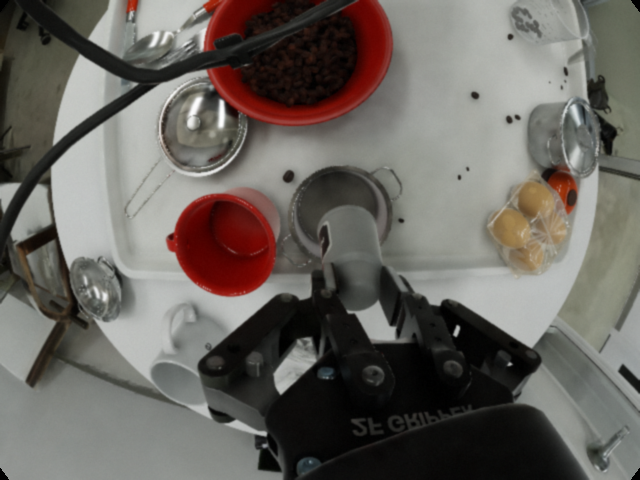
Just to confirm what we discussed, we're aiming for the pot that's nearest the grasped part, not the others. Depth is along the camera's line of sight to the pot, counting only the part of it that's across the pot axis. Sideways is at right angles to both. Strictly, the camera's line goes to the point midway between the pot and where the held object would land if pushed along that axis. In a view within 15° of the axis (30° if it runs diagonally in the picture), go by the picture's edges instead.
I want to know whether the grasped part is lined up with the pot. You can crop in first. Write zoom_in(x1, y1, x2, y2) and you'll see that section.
zoom_in(220, 140, 460, 380)
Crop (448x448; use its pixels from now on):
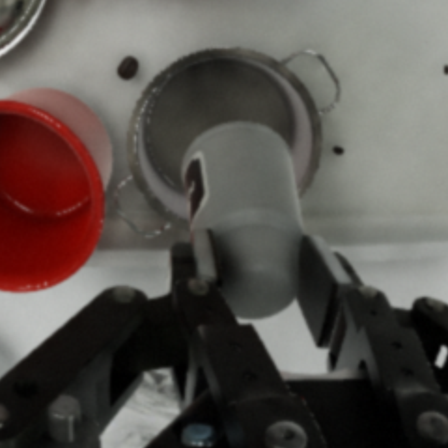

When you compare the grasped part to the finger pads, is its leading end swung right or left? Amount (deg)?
0°

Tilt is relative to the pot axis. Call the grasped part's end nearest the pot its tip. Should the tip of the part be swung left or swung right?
It should be swung left.

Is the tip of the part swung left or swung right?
It's swung right.

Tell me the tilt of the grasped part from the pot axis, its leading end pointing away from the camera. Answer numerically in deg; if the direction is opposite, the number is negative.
-17

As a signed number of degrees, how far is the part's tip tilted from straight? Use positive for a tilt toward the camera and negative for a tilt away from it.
+17°
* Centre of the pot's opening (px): x=226, y=146
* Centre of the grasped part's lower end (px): x=237, y=168
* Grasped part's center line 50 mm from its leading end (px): x=250, y=252
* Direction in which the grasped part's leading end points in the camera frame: [-0.01, -0.61, 0.80]
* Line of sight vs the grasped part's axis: 36°

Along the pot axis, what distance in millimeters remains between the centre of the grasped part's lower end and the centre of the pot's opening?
Unclear from this far: roughly 18 to 44 mm. A closer look would help.
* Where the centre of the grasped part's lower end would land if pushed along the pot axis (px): x=227, y=146
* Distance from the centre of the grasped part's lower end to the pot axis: 0.5 mm
